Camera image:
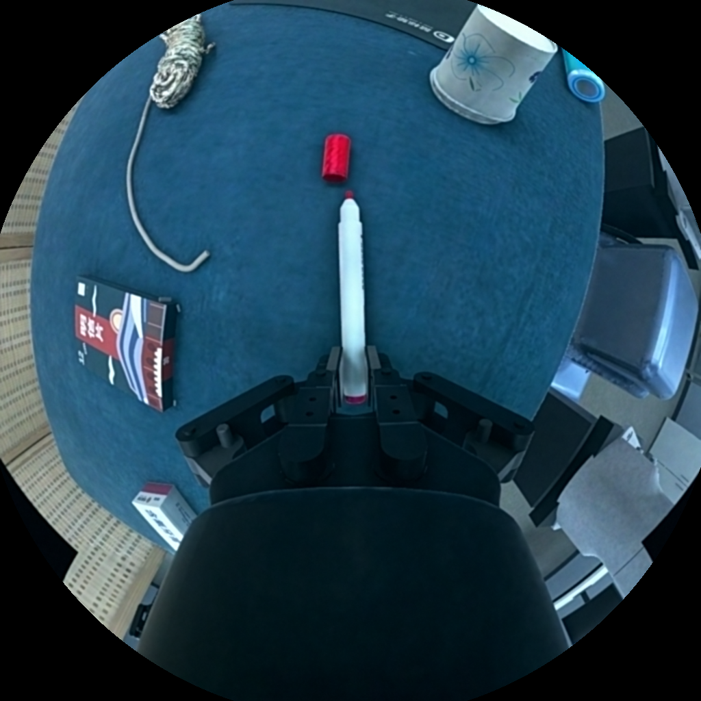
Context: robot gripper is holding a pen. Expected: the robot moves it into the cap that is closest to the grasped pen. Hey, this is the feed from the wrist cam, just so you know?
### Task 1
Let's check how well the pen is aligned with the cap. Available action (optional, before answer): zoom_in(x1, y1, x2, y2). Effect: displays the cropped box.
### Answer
zoom_in(290, 150, 390, 250)
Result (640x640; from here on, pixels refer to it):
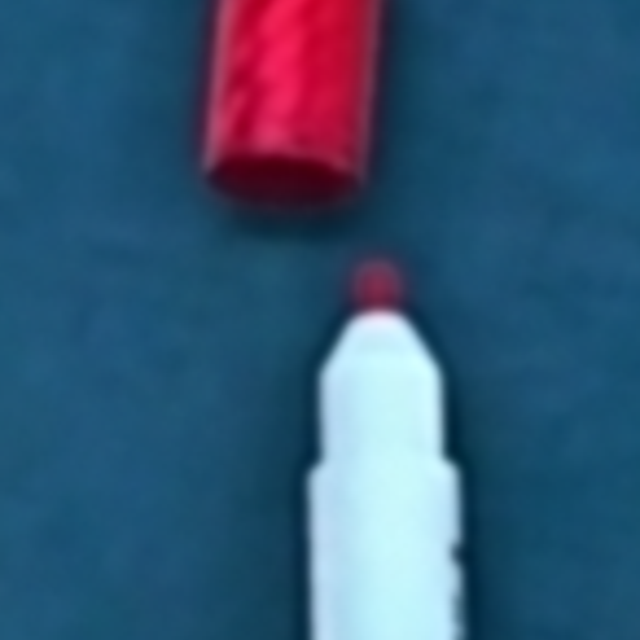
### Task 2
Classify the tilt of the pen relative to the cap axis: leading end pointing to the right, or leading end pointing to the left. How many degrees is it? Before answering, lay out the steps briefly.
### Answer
Leading end at [376, 267]
30 mm back along its center line: [385, 530]
If it were straight, that would be at [357, 541]
The difference has a component of 25.0 px to the right
At about 10.12 px/mm, that's 25.0 / 10.12 = 2.5 mm
Its back end leans asin(2.5 / 30) = 5° that way, so its leading end points to the left
Answer: 5° left
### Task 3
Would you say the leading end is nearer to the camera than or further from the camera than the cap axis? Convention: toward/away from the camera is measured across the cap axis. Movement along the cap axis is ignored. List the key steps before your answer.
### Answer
Leading end at [376, 267], cap at [284, 184]
Gap along the axis ≈ 7.3 mm
Pushed straight in, it lands at [381, 204]
Its miss has a component of 14.3 px further from the camera
Scale that way ≈ 3.39 px/mm
Offset = 14.3 / 3.39 = 4.2 mm
Answer: further
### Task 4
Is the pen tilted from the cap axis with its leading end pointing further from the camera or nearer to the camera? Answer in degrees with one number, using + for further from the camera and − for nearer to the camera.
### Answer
9
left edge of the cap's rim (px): [215, 181]
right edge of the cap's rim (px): [352, 188]
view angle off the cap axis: 68°
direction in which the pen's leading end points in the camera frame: [-0.03, -0.99, -0.13]
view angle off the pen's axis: 62°
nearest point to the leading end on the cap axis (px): [278, 248]
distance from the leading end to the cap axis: 10.8 mm
